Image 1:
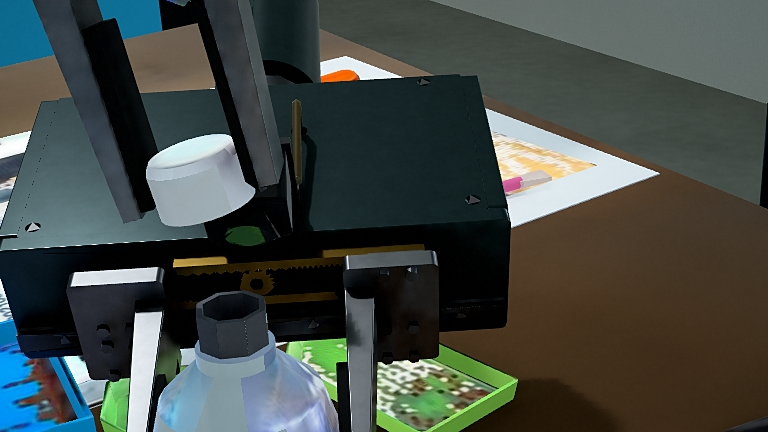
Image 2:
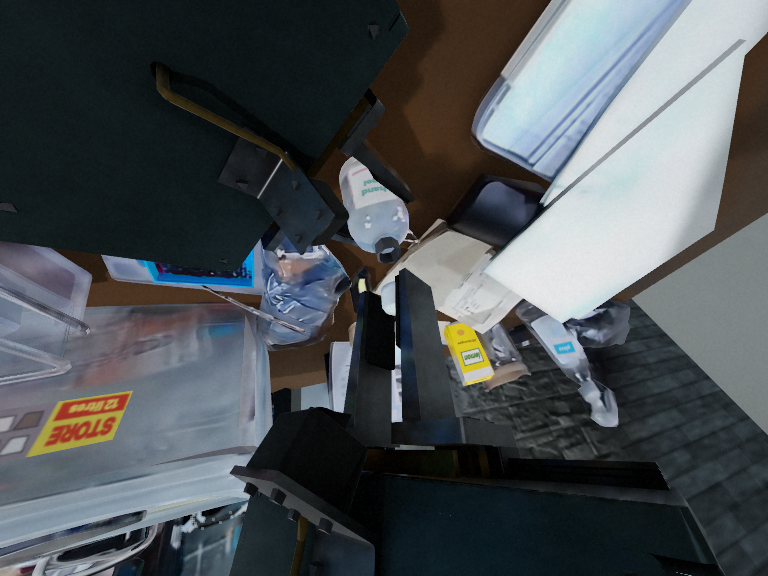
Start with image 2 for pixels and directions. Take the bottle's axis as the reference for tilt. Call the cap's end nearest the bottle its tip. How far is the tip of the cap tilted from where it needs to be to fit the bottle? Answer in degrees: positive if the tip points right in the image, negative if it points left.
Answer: +11°
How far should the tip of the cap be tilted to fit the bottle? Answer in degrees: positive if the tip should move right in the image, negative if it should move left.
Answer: -11°
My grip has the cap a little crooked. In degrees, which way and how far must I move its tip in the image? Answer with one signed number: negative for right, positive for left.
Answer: 11°
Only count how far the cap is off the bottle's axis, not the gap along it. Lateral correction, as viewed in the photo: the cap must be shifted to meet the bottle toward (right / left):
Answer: Right
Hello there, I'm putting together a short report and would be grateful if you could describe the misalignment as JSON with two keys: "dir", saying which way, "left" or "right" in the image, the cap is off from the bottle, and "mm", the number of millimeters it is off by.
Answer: {"dir": "left", "mm": 1.0}
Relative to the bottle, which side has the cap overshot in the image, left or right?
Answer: Left
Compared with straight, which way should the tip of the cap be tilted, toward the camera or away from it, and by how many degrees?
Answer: Away from the camera, 5°
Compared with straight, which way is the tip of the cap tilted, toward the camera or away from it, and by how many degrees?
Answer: Toward the camera, 5°
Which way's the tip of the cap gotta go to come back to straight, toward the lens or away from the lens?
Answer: Away
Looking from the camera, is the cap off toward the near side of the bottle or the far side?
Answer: Far side
